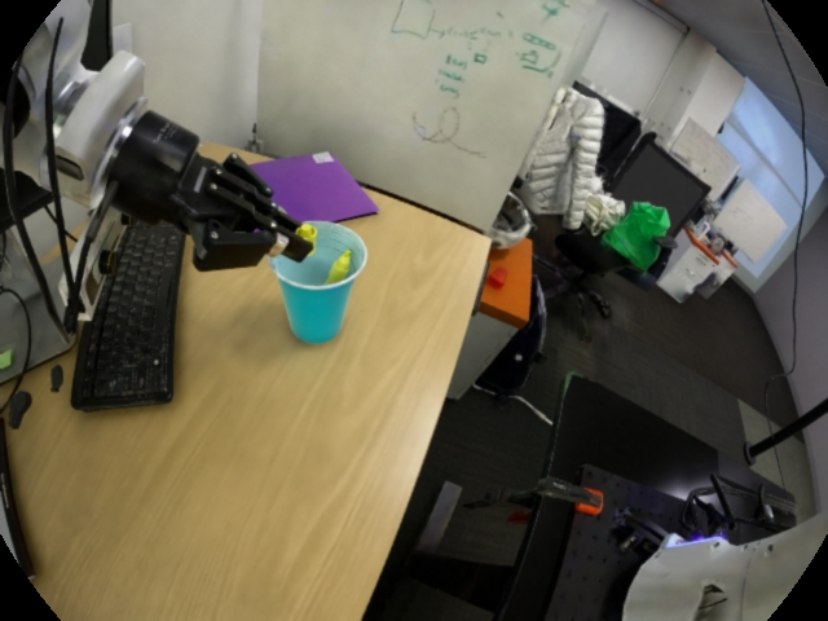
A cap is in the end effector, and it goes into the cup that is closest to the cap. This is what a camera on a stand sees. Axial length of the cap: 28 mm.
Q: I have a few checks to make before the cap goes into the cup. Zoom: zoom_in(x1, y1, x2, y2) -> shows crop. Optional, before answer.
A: zoom_in(230, 170, 420, 360)
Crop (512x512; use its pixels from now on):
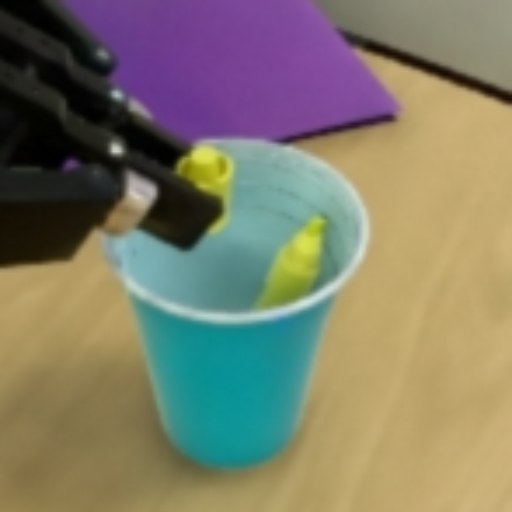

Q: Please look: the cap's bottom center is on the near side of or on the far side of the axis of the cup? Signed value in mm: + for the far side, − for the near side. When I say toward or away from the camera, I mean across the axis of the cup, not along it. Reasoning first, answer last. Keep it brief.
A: Bottom at (207, 218), cup at (234, 217)
Gap along the axis ≈ 7.4 mm
Pushed straight in, it lands at (207, 234)
Its miss has a component of 17.5 px to the near side
Scale that way ≈ 1.92 px/mm
Offset = 17.5 / 1.92 = 9.1 mm
Answer: -9.1

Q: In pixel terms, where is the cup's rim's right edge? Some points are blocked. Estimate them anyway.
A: (361, 218)

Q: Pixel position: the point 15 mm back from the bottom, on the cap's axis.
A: (205, 184)

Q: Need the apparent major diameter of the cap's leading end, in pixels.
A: 43

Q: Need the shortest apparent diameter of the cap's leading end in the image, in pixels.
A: 29

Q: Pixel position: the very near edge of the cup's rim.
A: (234, 313)

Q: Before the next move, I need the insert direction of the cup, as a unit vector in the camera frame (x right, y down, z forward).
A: [-0.23, 0.61, 0.76]

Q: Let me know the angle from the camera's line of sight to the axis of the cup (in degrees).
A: 48

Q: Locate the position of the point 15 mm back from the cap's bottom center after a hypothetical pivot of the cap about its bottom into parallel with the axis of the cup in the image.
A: (207, 184)

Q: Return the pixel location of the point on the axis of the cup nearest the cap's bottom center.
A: (235, 201)
